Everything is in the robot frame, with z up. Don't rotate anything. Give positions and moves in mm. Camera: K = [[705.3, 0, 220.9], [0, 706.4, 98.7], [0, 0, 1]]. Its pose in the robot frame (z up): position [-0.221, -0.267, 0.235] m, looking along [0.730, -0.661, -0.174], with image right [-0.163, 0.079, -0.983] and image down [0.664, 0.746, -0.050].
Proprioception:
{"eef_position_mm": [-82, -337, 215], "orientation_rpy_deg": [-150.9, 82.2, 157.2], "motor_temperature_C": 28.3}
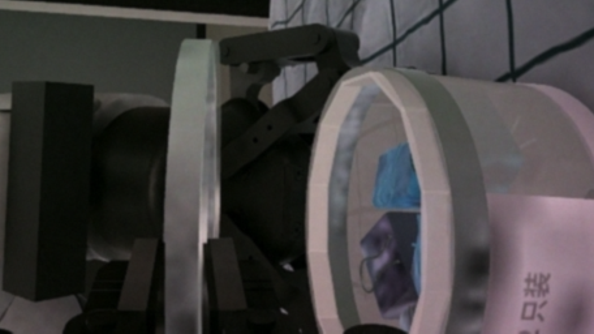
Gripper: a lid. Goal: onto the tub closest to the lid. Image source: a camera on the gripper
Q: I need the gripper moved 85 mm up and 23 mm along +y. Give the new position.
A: [-82, -314, 300]

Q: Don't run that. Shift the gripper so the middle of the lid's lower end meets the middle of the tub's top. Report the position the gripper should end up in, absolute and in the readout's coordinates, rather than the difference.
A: [-76, -340, 170]
